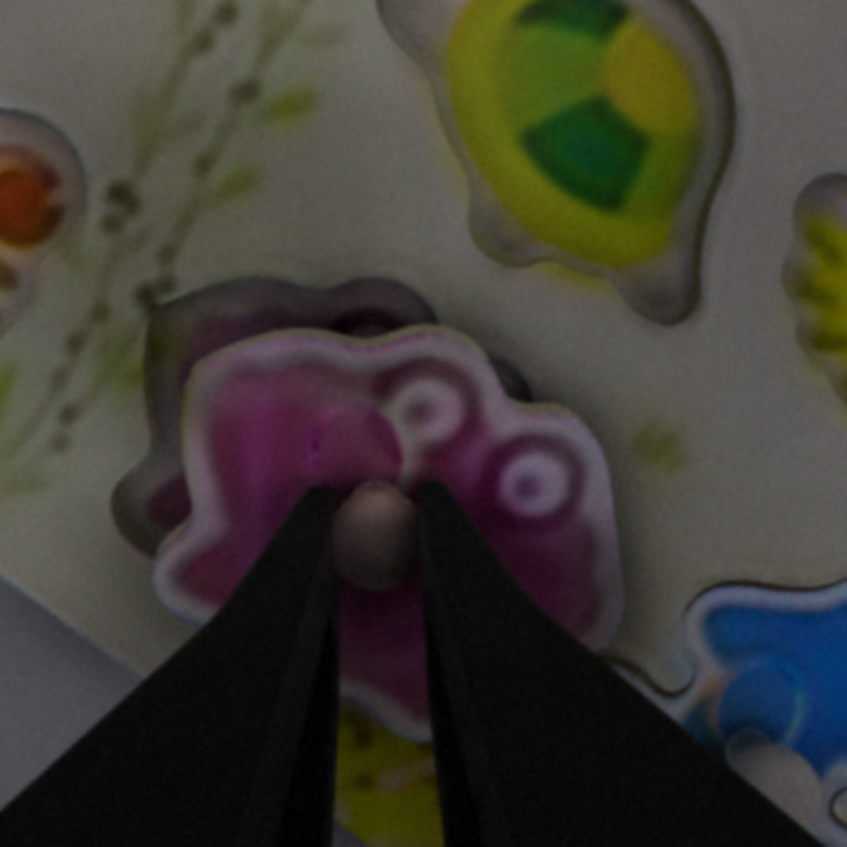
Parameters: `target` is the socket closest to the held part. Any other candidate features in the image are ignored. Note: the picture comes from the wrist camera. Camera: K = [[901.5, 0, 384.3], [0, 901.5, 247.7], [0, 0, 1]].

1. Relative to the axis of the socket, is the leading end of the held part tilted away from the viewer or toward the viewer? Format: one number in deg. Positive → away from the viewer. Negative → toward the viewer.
-5
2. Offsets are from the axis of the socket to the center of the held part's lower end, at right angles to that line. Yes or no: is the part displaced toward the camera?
No
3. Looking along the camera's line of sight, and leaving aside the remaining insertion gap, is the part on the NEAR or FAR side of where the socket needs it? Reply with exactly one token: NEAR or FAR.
FAR
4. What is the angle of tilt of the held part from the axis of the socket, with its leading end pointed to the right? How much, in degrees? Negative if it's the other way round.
-1
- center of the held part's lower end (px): (391, 517)
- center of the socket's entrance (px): (340, 467)
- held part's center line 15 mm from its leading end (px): (397, 579)
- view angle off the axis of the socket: 20°
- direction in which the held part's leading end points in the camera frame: [-0.04, -0.19, 0.98]
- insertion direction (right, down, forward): [-0.02, -0.10, 0.99]
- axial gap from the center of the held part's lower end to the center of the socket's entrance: 7 mm
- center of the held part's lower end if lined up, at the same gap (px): (338, 486)
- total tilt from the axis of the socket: 5°
